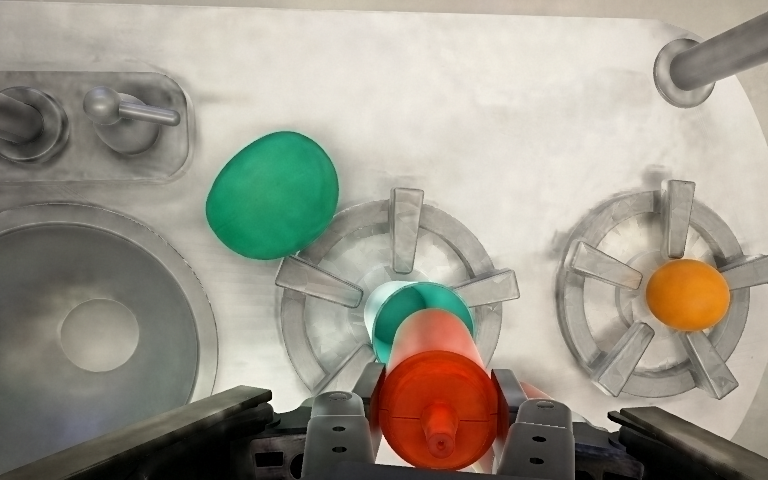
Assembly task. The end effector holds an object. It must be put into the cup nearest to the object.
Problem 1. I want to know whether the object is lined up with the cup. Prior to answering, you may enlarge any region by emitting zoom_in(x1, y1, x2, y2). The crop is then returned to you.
zoom_in(260, 90, 650, 480)
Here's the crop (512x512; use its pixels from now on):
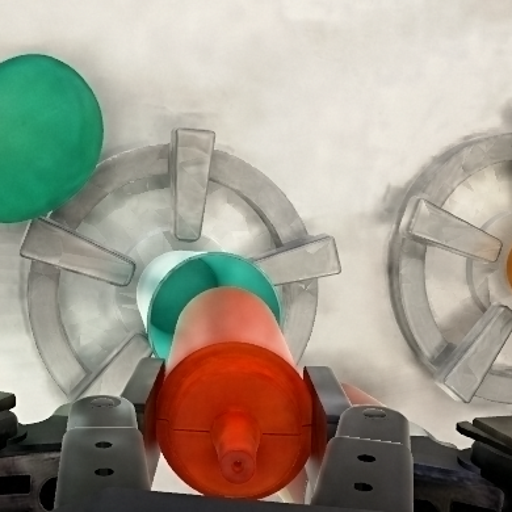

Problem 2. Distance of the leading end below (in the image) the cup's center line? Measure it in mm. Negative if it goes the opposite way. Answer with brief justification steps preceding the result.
Leading end at [226, 337], cup at [216, 321]
Gap along the axis ≈ 10.3 mm
Pushed straight in, it lands at [219, 331]
Its miss has a component of 10.3 px toward the bottom of the picture
Scale that way ≈ 2.87 px/mm
Offset = 10.3 / 2.87 = 3.6 mm
=> 3.6

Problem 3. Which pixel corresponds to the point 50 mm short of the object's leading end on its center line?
[230, 378]

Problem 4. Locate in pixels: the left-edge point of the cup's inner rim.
[150, 323]

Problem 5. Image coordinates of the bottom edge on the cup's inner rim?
[216, 388]

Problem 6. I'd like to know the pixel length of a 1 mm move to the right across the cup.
2.8

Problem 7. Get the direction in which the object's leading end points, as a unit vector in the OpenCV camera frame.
[0.07, -0.02, 1.00]
